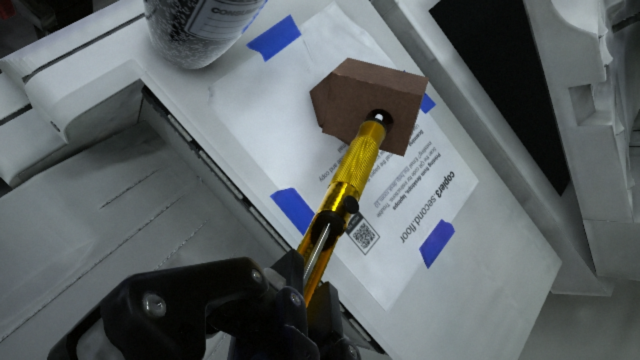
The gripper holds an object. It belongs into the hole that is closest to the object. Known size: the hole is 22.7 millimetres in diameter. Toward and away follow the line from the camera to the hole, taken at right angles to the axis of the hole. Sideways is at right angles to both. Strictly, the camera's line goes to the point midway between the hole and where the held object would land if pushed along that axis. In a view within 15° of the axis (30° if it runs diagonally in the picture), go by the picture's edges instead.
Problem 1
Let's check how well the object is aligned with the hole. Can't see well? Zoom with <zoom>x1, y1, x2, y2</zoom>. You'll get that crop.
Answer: <zoom>320, 80, 420, 180</zoom>
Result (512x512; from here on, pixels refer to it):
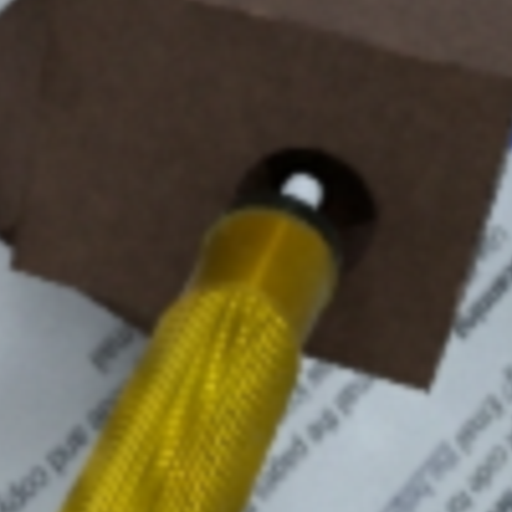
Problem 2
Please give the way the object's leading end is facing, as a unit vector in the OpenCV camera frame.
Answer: [0.33, -0.59, 0.74]
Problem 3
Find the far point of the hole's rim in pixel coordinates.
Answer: [270, 274]
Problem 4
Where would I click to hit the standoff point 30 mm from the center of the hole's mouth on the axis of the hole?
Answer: [259, 296]
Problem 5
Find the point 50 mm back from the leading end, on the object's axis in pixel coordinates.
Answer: [218, 371]
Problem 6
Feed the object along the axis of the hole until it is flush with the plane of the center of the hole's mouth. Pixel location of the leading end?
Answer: [317, 166]
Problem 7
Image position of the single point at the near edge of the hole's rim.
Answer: [337, 157]
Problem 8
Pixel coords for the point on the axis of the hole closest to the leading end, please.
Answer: [289, 241]
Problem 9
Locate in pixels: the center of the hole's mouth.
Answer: [303, 217]
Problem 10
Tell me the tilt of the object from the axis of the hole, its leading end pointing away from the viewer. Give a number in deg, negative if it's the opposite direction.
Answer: -6
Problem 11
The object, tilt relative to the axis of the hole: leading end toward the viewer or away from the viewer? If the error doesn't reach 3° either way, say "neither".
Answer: toward
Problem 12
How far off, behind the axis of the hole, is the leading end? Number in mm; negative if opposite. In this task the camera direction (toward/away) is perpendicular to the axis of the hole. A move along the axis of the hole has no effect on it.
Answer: -8.5
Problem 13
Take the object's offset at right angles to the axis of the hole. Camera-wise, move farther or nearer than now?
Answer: Farther
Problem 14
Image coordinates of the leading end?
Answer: [303, 190]
